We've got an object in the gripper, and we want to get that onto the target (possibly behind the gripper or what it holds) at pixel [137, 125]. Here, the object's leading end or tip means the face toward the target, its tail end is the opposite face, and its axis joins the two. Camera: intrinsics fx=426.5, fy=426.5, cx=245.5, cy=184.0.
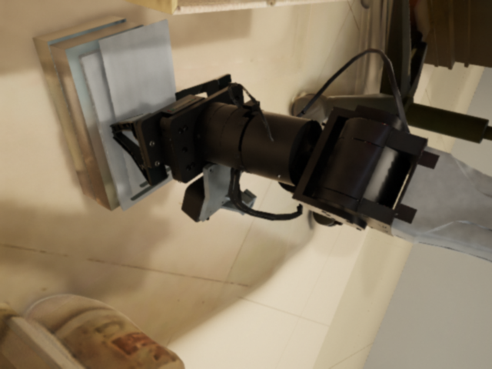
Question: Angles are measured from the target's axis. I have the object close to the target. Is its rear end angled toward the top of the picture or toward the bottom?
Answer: Bottom
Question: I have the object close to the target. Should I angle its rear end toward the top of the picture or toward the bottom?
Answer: Top
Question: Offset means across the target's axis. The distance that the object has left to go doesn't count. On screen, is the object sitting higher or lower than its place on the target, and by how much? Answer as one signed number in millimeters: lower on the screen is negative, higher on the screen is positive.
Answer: +17.1 mm
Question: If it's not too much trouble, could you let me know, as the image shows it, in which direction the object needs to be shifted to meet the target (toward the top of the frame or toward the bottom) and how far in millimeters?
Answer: Toward the bottom of the frame, 17.1 mm
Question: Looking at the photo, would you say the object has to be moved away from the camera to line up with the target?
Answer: No
